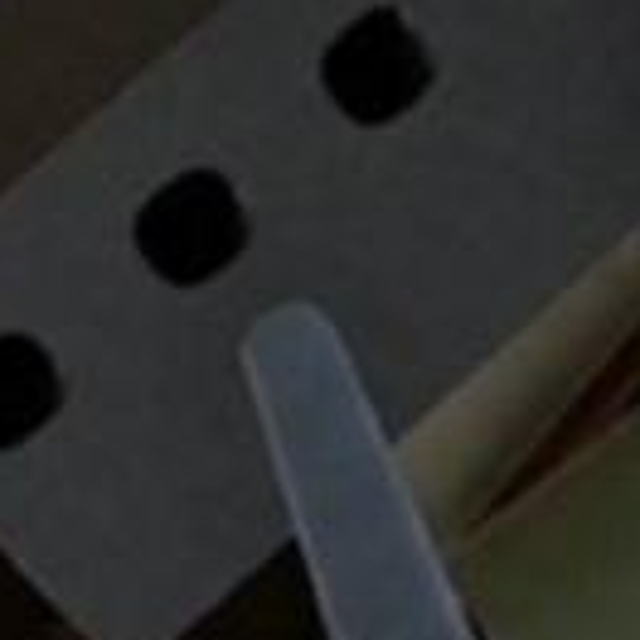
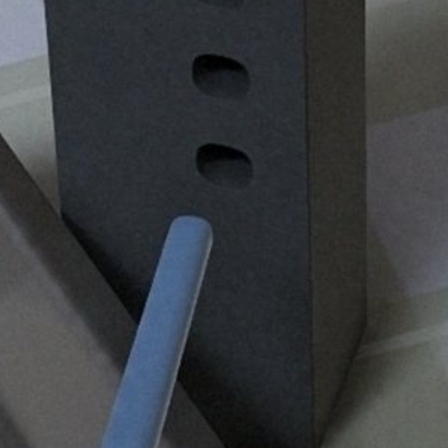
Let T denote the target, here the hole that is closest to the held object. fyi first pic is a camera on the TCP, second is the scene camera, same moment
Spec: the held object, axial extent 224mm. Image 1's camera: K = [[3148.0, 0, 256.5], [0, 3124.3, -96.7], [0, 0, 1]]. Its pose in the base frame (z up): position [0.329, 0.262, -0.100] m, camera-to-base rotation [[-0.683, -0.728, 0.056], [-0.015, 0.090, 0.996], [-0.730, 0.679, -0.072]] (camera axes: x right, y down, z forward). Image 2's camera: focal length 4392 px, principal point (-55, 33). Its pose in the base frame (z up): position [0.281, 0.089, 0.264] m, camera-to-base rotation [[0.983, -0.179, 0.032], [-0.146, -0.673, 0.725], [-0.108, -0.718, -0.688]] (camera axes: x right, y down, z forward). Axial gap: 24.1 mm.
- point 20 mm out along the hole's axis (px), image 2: (169, 197)

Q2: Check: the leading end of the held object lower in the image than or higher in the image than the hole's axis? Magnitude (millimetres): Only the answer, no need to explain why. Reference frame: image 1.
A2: higher, 3 mm
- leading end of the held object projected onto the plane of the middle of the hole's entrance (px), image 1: (150, 185)
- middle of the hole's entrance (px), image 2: (221, 77)
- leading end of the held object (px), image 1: (289, 341)
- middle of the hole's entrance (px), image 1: (193, 228)
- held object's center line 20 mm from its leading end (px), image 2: (160, 340)

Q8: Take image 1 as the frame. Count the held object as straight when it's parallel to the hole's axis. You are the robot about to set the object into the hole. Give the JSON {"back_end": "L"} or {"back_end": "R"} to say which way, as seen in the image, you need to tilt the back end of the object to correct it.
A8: {"back_end": "R"}

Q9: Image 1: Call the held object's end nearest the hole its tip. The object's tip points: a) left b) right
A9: b

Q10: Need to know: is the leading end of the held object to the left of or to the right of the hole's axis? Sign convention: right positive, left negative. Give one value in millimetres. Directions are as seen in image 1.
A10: -3

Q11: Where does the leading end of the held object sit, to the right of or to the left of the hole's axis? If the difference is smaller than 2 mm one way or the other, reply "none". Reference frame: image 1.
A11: left
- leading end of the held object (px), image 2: (193, 228)
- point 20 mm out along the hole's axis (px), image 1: (309, 357)
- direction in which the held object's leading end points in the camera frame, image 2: [0.22, -0.58, 0.79]
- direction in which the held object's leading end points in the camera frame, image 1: [-0.14, -0.27, 0.95]
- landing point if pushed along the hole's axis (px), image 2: (254, 82)
